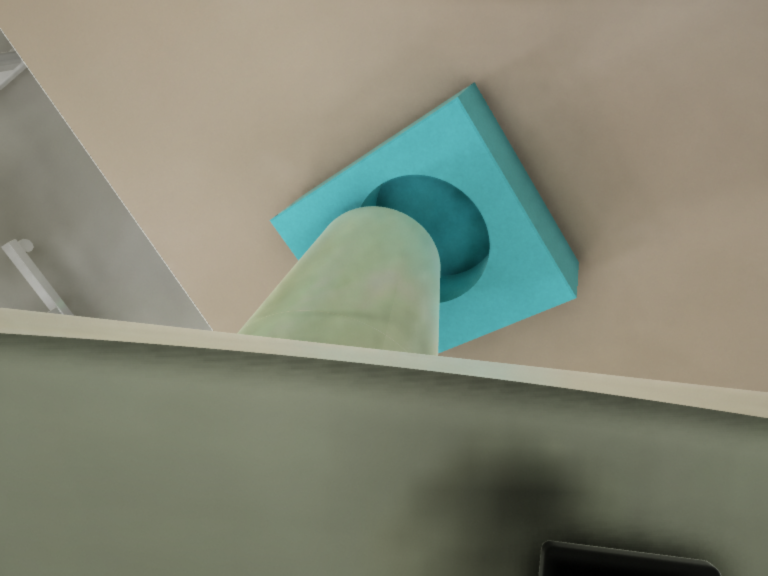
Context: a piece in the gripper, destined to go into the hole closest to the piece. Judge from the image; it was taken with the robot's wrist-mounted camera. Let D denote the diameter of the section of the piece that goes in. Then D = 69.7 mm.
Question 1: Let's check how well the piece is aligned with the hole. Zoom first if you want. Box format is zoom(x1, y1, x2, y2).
zoom(190, 110, 560, 480)
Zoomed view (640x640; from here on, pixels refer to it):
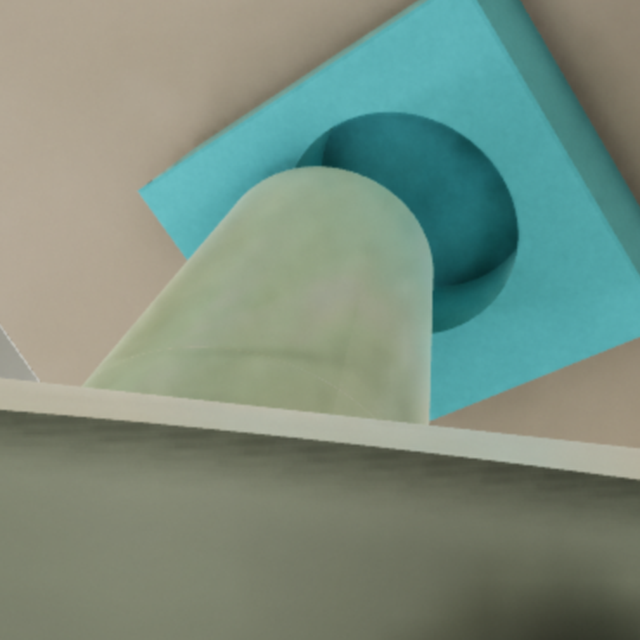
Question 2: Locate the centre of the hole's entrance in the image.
(397, 229)
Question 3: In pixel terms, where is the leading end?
(326, 264)
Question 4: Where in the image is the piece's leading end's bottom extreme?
(327, 354)
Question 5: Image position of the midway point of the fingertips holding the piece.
(412, 624)
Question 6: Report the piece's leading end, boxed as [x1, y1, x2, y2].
[222, 165, 432, 354]
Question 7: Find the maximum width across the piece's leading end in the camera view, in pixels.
213 px
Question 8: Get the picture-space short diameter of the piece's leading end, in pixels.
185 px
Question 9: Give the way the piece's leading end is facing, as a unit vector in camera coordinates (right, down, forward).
[0.17, -0.50, 0.85]
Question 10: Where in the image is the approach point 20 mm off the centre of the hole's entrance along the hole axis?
(379, 256)
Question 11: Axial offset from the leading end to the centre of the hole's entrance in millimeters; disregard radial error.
12 mm
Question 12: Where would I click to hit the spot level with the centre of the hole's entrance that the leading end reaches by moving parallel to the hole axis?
(337, 249)
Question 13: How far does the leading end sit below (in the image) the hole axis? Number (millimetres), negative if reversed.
9
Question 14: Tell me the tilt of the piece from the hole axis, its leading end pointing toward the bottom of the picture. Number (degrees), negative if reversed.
-1.7
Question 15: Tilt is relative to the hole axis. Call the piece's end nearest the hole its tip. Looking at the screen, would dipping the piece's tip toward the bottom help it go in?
Yes
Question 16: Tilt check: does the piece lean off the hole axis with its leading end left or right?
Left
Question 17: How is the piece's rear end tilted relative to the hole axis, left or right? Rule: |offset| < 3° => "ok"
Right
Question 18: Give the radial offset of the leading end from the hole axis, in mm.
21 mm
